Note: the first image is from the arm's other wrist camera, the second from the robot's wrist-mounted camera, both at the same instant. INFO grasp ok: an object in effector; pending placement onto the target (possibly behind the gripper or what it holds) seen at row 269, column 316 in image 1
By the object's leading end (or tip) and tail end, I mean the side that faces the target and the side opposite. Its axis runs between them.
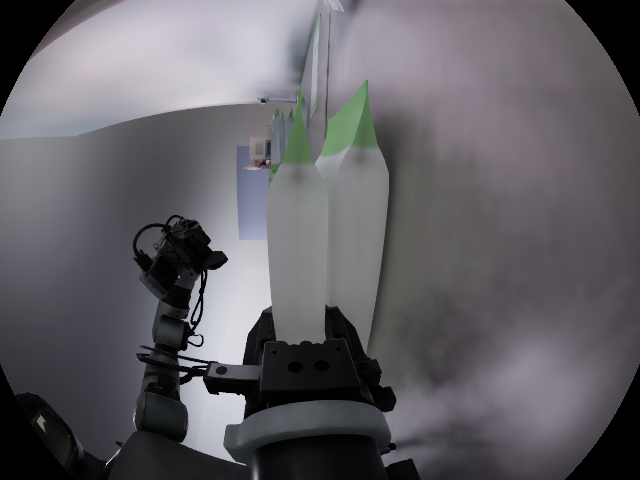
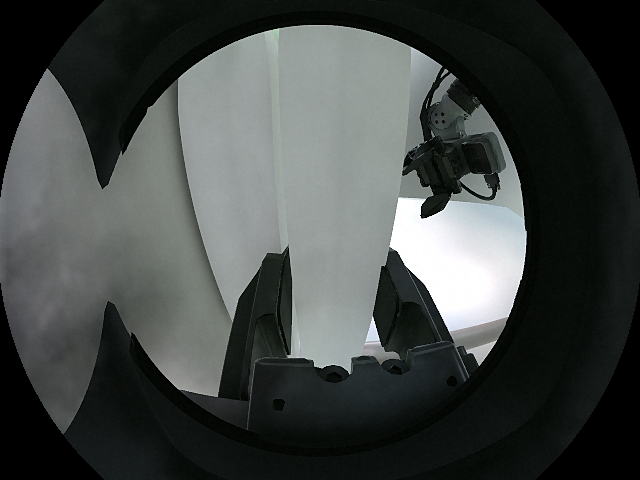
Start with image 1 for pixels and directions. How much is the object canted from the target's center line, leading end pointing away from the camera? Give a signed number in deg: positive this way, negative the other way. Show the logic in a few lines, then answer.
If it were straight, the object would be seen about 84° from end-on
It's seen about 85° from end-on
Its tail end leans 85 - 84 = 1° away from the camera, so its leading end points towards the camera
So: -1
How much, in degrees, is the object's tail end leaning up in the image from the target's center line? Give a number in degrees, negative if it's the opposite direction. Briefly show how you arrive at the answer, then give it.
Leading end at [314, 290]
30 mm back along its center line: [281, 291]
If it were straight, that would be at [281, 291]
The difference has a component of 0.1 px down in the image
At about 1.11 px/mm, that's 0.1 / 1.11 = 0.1 mm
Its tail end leans asin(0.1 / 30) = 0° that way
So: 0
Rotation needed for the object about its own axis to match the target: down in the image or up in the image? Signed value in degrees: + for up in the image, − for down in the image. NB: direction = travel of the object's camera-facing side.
-1
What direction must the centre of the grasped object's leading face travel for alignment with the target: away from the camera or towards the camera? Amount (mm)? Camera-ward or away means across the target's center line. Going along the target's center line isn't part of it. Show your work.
Image 1: leading end at [314, 290], target at [316, 269]
Image 2: leading end at [298, 211], target at [295, 221]
Let g be the gap along the axis, d the offset away from image 1's camera, and s the offset downward in image 1
s ≈ 19.6 mm
In image 1 it looks 2.3 mm out along the axis: 0.99 g + 0.12 d - 0.01 s = 2.3
In image 2 it looks -6.4 mm across the axis (down is positive): -0.82 d - 0.58 s = -6.4
Solving: g = 3.3 mm, d = -6.1 mm
So: 6.1 mm away
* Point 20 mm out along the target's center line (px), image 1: [295, 269]
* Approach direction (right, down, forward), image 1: [0.99, -0.01, 0.14]
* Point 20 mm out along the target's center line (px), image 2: [324, 221]
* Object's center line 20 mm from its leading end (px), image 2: [331, 210]
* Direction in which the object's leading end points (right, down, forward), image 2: [-1.00, 0.02, -0.04]
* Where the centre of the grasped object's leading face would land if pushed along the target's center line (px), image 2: [293, 211]
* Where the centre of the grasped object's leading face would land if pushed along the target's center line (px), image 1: [318, 290]
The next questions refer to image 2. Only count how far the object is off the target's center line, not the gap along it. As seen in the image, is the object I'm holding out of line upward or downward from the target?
upward
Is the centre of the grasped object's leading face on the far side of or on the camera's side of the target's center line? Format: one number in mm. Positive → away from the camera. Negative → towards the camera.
-19.4
